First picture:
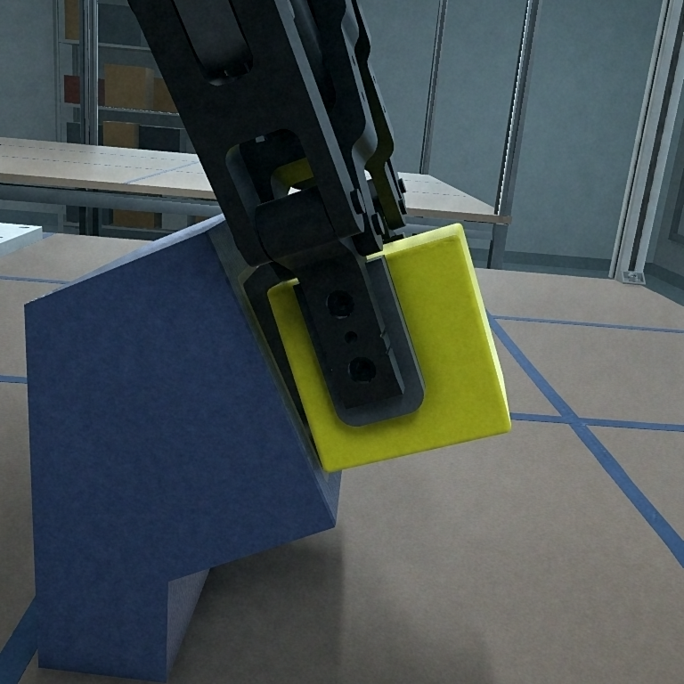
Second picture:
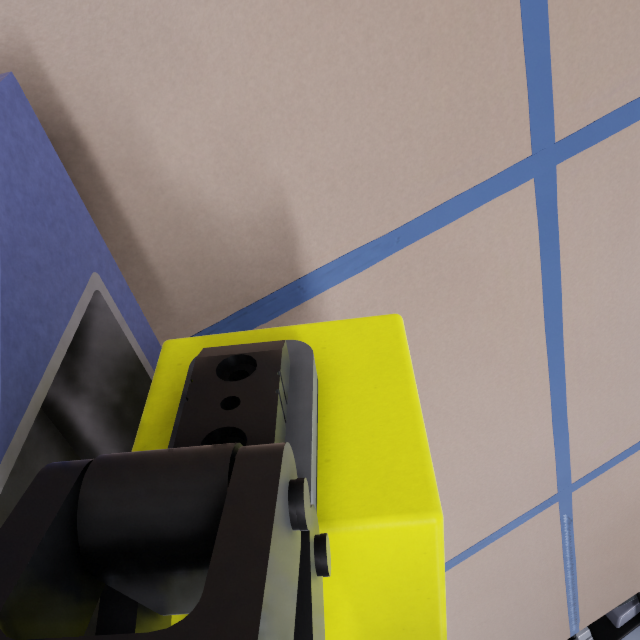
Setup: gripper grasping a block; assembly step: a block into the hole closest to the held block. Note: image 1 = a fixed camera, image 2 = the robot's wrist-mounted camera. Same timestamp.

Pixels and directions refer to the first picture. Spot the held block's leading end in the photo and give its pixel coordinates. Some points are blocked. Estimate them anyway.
(314, 361)

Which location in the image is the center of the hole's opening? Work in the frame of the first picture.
(296, 351)

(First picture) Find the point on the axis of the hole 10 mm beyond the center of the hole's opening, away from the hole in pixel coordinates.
(327, 340)

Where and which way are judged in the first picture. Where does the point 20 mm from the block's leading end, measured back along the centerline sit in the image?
(381, 343)

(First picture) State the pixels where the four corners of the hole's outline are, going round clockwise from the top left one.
(272, 250), (336, 401), (324, 473), (242, 284)

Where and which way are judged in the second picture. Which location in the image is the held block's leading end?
(172, 513)

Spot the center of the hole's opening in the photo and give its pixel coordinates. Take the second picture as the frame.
(118, 495)

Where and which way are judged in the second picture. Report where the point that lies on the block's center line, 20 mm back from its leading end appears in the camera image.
(273, 503)

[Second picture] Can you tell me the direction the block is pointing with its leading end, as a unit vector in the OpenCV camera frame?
[-0.99, 0.12, 0.06]

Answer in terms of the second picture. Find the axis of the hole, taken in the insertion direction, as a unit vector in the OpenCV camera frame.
[-0.97, 0.14, 0.18]

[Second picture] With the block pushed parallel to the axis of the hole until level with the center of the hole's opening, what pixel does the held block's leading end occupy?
(144, 516)

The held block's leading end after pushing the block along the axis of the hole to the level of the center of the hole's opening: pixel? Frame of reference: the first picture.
(294, 368)

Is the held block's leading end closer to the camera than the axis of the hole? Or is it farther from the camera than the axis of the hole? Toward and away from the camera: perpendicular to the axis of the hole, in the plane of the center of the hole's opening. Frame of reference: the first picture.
closer

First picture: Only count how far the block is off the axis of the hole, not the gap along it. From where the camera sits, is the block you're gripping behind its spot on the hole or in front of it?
In front

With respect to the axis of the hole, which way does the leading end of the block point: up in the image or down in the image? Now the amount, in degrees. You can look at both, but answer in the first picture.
5° up

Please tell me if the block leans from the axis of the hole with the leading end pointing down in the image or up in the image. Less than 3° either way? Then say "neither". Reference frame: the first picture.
up

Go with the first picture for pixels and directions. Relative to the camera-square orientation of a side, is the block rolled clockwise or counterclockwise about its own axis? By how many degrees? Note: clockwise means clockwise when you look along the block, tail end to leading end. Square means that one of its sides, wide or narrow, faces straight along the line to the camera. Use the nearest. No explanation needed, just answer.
11° counterclockwise

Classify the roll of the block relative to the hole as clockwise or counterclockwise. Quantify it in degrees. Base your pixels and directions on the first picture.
6° clockwise

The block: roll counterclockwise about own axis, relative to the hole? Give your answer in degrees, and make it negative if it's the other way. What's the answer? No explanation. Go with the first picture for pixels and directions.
-6

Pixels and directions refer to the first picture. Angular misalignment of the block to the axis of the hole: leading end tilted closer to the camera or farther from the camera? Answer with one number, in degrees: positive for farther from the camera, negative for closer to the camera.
4

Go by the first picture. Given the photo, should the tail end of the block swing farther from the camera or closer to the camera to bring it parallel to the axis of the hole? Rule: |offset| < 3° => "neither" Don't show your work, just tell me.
farther
